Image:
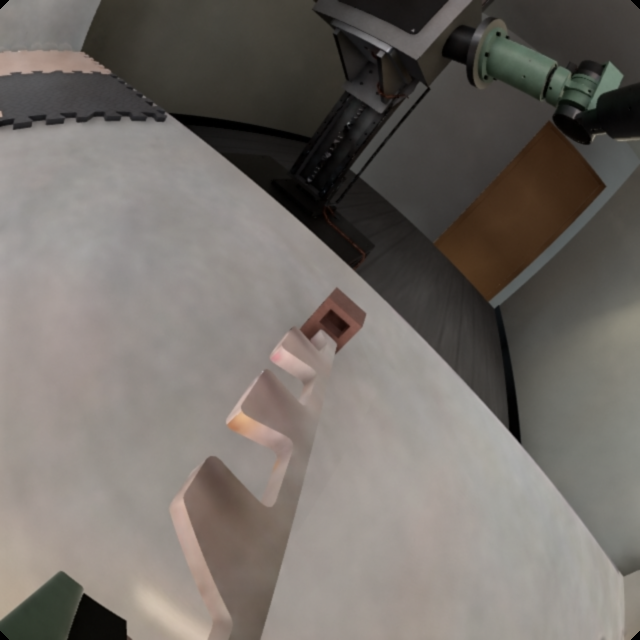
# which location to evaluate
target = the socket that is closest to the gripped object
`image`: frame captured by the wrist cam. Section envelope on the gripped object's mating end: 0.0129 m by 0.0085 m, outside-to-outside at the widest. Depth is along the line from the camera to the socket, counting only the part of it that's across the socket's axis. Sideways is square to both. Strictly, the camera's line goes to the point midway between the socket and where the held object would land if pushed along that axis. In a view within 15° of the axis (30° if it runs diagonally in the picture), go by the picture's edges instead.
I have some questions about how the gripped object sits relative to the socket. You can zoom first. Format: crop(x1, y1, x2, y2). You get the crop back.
crop(270, 290, 370, 390)
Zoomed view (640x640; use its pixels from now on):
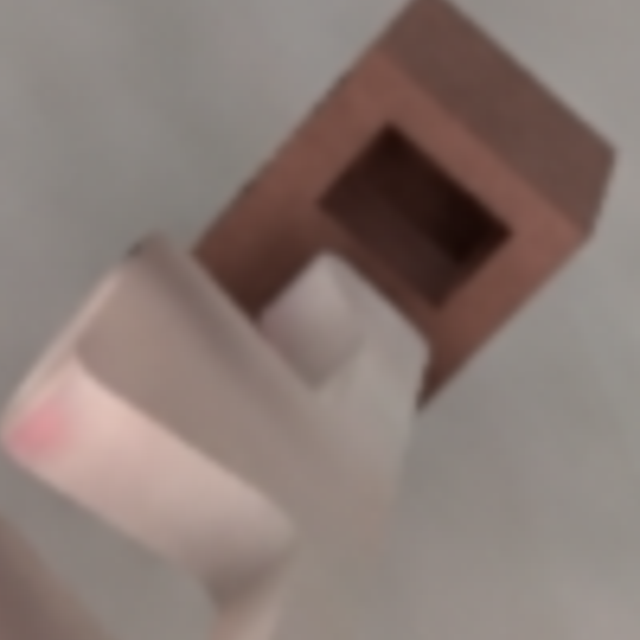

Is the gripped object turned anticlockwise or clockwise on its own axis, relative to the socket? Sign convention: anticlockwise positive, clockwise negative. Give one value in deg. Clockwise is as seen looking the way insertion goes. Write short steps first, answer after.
Across its leading end, its midline runs from (296, 278) to (395, 370)
Matched to the socket, that would run from (294, 281) to (398, 367)
So it's rolled about 3° clockwise
Answer: -3

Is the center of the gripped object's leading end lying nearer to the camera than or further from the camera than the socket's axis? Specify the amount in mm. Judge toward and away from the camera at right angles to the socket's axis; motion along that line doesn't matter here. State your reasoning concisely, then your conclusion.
Leading end at (346, 325), socket at (413, 217)
Gap along the axis ≈ 6.5 mm
Pushed straight in, it lands at (361, 299)
Its miss has a component of 97.4 px further from the camera
Scale that way ≈ 9.97 px/mm
Offset = 97.4 / 9.97 = 9.8 mm
Answer: 9.8 mm further

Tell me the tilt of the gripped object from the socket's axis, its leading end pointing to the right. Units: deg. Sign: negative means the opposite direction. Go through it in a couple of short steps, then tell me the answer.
Leading end at (346, 325)
30 mm back along its center line: (296, 472)
If it were straight, that would be at (261, 467)
The difference has a component of 33.1 px to the right
At about 13.06 px/mm, that's 33.1 / 13.06 = 2.5 mm
Its back end leans asin(2.5 / 30) = 5° that way, so its leading end points to the left
Answer: -5

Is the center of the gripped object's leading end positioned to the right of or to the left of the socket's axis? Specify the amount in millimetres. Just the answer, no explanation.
0.3 mm left
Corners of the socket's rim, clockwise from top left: (388, 119), (515, 232), (437, 312), (313, 202)
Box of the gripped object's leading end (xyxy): [265, 247, 428, 399]
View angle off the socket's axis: 21°
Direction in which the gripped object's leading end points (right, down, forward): [0.14, -0.31, 0.94]
